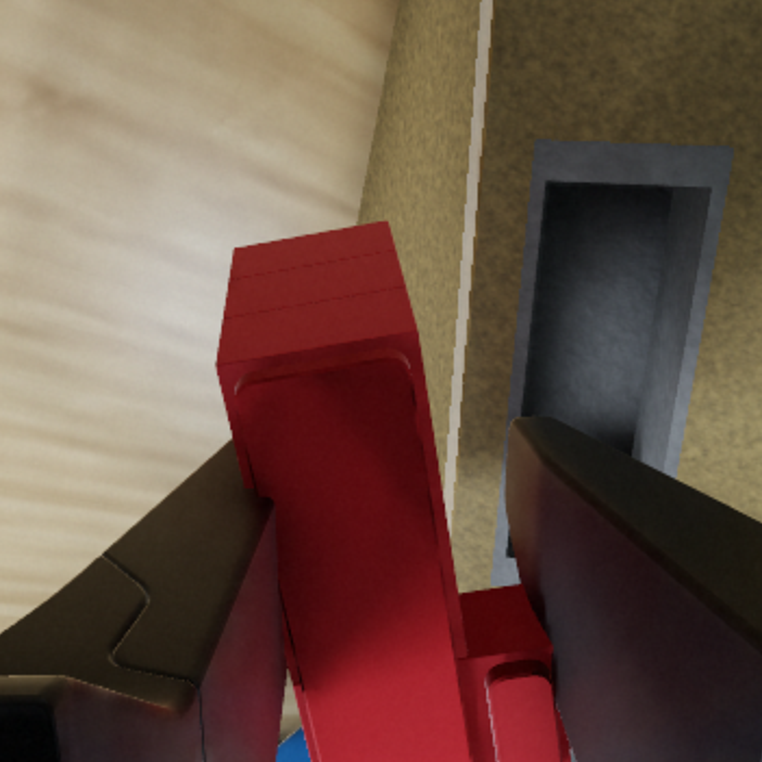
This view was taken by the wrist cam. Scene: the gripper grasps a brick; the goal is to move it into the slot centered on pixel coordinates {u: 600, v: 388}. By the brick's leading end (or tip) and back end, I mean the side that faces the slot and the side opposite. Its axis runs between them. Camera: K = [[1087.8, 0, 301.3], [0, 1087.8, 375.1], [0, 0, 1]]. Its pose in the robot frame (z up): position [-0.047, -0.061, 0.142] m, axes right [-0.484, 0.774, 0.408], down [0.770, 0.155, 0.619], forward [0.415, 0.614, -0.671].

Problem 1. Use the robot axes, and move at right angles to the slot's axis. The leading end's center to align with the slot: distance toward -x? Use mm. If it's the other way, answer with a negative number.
+14.4
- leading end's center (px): (349, 439)
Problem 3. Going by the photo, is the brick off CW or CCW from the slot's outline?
It's off 11° CCW.
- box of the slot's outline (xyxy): [505, 180, 712, 568]
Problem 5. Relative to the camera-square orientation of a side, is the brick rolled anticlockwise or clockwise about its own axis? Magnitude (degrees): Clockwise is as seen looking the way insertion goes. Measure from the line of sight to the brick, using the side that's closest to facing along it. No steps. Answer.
anticlockwise, 4°
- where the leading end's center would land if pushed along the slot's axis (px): (359, 378)
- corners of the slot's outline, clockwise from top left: (545, 180), (712, 187), (647, 568), (505, 557)
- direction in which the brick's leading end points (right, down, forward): [-0.01, -0.42, 0.91]
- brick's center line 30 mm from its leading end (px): (366, 608)
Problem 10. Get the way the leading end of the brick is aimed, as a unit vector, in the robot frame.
[0.06, 0.49, -0.87]
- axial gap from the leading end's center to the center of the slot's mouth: 16.1 mm
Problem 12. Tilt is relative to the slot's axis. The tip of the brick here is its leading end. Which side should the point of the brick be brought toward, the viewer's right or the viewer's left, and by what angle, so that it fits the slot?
The viewer's right, 7°
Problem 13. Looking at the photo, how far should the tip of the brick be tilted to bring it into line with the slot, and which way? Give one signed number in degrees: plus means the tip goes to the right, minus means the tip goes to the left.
7°
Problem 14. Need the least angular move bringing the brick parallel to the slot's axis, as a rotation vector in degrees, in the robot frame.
[7, 3, 2]
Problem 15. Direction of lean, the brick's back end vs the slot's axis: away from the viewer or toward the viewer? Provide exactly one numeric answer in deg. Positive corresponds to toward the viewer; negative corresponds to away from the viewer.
-1
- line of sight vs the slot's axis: 26°
